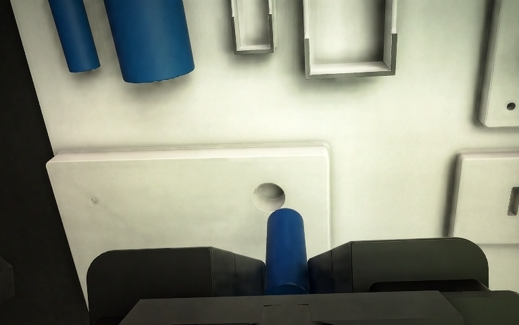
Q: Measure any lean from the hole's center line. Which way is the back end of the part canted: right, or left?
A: It's canted right.
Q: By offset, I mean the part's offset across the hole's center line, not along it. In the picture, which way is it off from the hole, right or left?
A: right
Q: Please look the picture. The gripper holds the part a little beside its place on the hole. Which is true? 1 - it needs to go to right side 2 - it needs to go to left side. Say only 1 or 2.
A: 2
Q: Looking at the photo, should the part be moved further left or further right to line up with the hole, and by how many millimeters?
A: Further left, 9.5 mm
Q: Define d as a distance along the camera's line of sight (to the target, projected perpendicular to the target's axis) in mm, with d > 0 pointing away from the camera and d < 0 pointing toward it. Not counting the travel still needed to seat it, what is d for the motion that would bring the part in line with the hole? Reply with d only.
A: 7.0
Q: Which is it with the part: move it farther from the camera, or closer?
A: Move it farther from the camera, 7.0 mm.
